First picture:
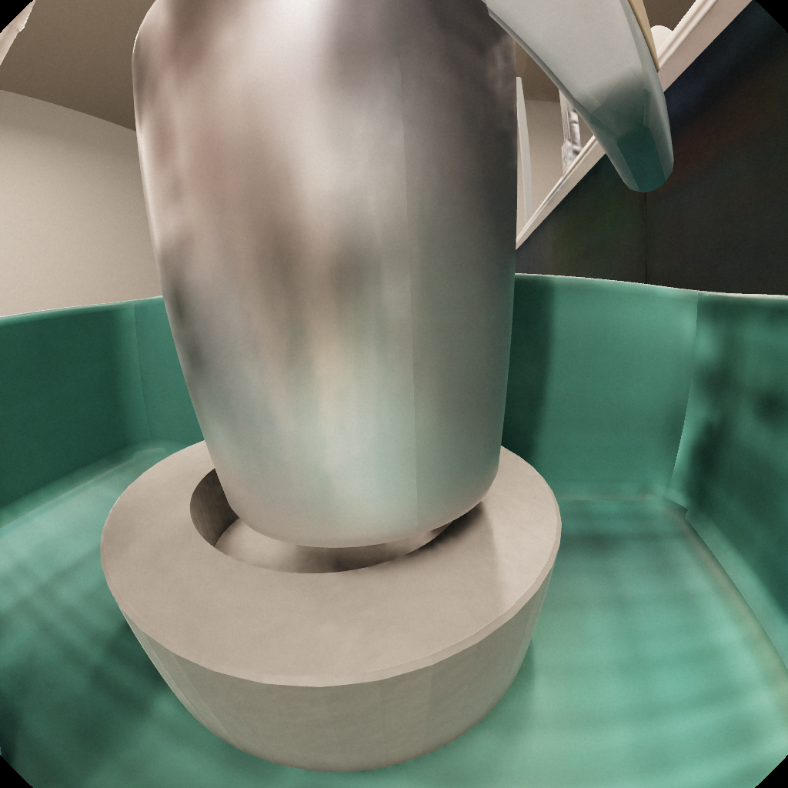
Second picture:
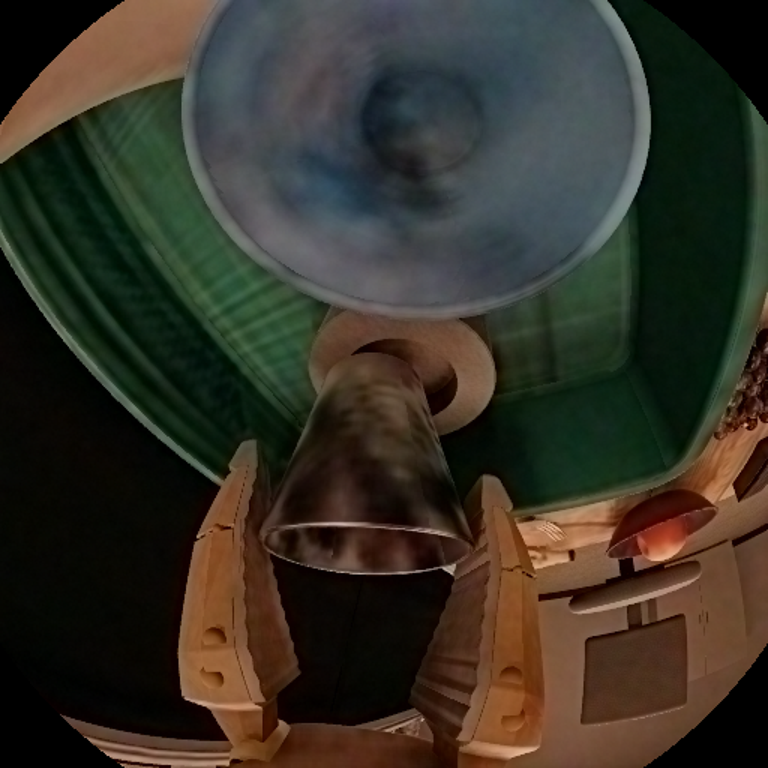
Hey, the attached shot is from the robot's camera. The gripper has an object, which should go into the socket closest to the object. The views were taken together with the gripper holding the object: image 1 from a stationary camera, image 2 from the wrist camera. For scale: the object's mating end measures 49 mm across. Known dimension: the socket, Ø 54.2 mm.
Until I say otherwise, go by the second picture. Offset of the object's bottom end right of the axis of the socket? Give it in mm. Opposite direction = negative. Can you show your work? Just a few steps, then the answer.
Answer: Leading end at (373, 386), socket at (399, 384)
Gap along the axis ≈ 4.3 mm
Pushed straight in, it lands at (374, 380)
Its miss has a component of 25.6 px left
Scale that way ≈ 2.13 px/mm
Offset = 25.6 / 2.13 = 12.0 mm
Answer: -12.0
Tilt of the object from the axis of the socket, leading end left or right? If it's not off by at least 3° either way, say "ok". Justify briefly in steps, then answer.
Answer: Leading end at (373, 386)
50 mm back along its center line: (368, 486)
If it were straight, that would be at (350, 483)
The difference has a component of 17.8 px right
At about 2.74 px/mm, that's 17.8 / 2.74 = 6.5 mm
Its back end leans asin(6.5 / 50) = 7° that way, so its leading end points left
Answer: left
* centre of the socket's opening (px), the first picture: (324, 482)
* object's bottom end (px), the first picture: (362, 484)
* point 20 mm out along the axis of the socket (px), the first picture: (317, 383)
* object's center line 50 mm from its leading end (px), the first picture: (331, 188)
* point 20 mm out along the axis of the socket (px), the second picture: (394, 417)
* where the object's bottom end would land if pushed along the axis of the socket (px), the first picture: (364, 505)
